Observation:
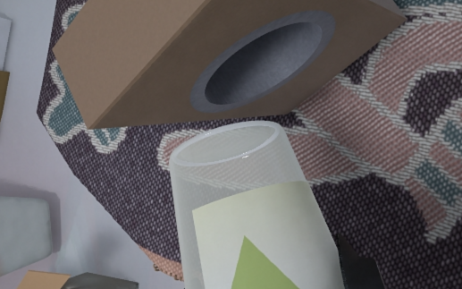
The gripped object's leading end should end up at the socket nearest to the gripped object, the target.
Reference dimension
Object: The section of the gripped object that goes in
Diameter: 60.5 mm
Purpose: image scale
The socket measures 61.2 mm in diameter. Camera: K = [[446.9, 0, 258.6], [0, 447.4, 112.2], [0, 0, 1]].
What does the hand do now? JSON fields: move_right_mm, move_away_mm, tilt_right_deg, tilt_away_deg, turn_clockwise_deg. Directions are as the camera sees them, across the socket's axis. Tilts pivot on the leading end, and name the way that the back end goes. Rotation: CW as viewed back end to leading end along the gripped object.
{"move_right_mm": 33.9, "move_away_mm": -12.5, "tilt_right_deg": 11, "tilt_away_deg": 3, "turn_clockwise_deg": 0}
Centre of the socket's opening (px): (264, 66)
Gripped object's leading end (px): (224, 142)
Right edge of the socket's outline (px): (322, 33)
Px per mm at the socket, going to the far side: 0.8
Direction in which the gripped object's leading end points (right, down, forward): [-0.30, -0.89, 0.34]
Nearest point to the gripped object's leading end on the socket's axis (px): (284, 99)
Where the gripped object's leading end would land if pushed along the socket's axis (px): (207, 110)
